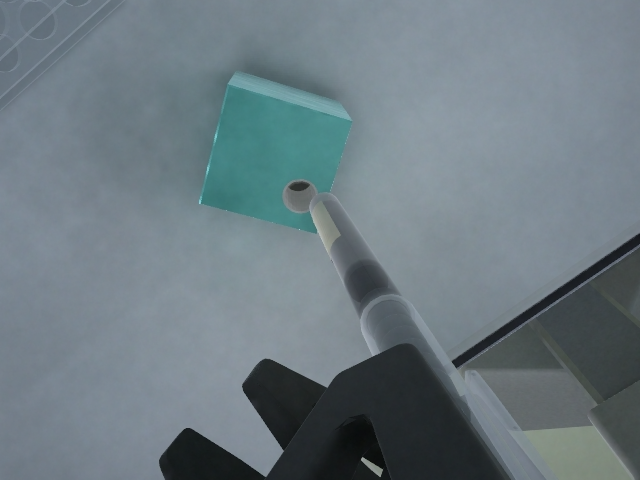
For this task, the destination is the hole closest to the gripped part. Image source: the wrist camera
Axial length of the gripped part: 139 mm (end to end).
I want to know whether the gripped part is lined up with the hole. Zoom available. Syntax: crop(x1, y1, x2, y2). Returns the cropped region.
crop(260, 160, 370, 270)
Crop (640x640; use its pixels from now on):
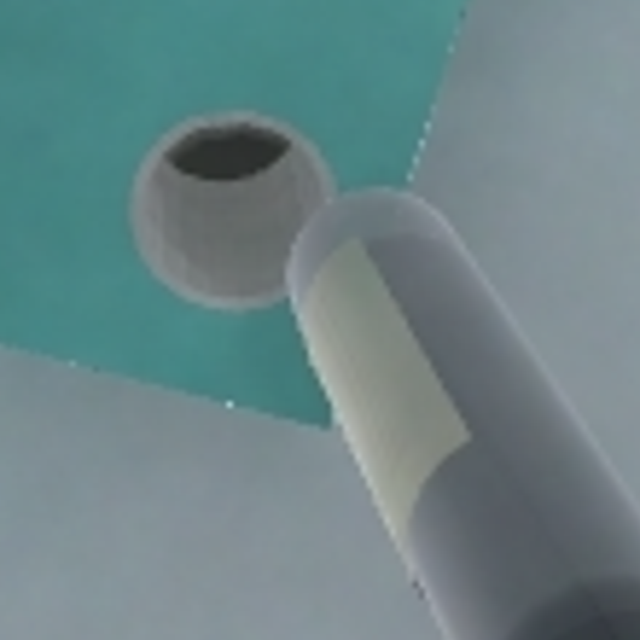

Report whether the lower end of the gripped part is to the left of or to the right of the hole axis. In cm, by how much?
right, 0.67 cm

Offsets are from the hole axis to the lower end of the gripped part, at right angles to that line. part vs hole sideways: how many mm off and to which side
6.7 mm, right

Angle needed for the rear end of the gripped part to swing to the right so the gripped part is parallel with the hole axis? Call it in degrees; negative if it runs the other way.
-5

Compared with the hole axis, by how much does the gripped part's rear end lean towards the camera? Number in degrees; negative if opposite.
1

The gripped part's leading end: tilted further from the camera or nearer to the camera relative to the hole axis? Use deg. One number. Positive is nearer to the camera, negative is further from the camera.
-1
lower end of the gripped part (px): [367, 260]
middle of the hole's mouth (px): [236, 210]
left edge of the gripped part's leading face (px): [287, 277]
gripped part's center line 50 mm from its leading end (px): [553, 588]
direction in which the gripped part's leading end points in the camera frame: [-0.15, -0.33, 0.93]
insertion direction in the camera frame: [-0.07, -0.37, 0.93]
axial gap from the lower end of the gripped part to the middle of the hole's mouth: 1.19 cm
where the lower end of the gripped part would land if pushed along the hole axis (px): [352, 196]
